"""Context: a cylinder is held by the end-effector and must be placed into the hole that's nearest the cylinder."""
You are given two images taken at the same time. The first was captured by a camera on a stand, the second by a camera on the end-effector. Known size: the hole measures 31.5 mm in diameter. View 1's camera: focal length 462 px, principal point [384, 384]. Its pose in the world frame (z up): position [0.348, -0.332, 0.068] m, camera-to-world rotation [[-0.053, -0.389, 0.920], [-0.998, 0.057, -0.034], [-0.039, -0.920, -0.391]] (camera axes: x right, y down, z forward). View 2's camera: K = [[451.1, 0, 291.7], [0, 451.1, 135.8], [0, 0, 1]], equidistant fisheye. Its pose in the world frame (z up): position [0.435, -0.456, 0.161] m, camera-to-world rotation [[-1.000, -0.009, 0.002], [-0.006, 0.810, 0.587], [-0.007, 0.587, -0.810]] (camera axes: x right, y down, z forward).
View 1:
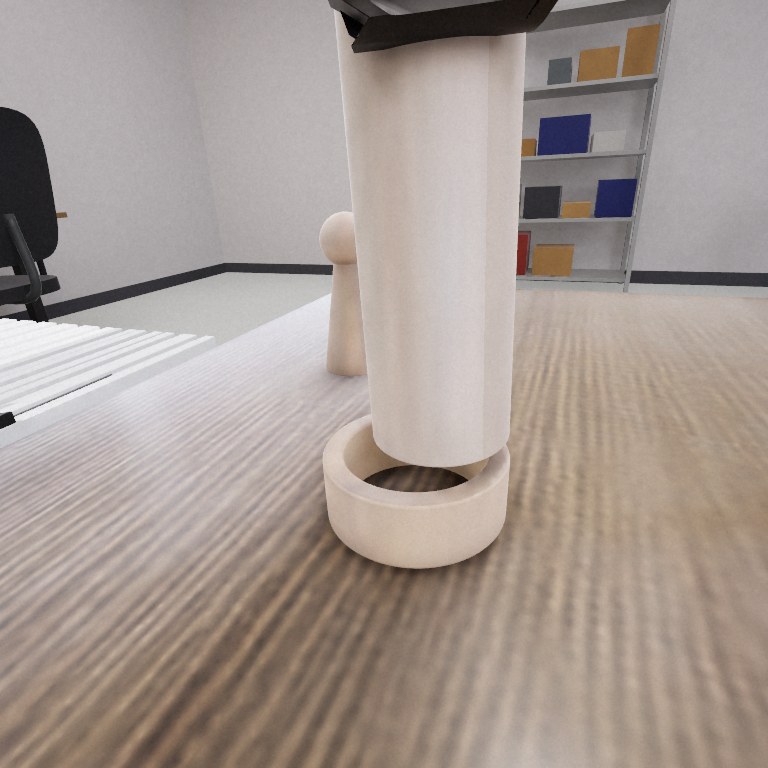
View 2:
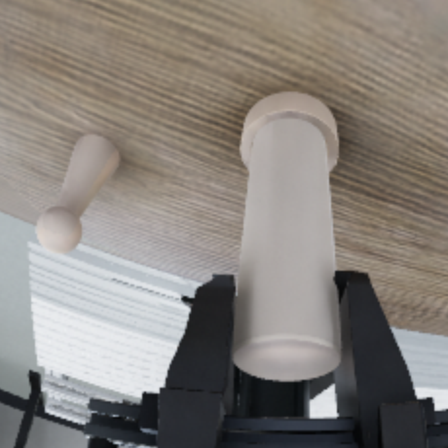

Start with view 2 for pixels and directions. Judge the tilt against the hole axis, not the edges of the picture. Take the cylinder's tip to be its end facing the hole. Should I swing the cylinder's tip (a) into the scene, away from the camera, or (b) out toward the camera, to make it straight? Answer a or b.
a

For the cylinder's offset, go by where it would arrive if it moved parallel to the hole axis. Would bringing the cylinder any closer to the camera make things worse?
Yes

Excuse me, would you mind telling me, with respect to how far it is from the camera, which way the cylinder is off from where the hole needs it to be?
Too near the camera
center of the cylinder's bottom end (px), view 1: [440, 430]
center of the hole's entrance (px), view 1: [414, 447]
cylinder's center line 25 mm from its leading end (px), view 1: [436, 318]
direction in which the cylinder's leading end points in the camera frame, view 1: [0.07, 0.92, 0.40]
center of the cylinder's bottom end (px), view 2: [289, 147]
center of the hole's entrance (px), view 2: [289, 152]
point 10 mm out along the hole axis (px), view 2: [289, 168]
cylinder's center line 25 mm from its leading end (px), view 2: [288, 192]
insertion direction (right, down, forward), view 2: [0.01, -0.59, 0.81]
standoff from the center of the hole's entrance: 3.7 mm
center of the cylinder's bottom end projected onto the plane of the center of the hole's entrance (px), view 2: [289, 141]
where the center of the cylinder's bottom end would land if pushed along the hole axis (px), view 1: [439, 445]

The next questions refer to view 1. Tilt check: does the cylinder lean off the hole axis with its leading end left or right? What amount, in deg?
2° right

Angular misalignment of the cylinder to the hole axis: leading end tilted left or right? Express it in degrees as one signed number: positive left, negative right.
-2

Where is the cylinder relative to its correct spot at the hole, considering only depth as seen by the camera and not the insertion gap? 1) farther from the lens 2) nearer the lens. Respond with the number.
1

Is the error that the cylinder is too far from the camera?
Yes
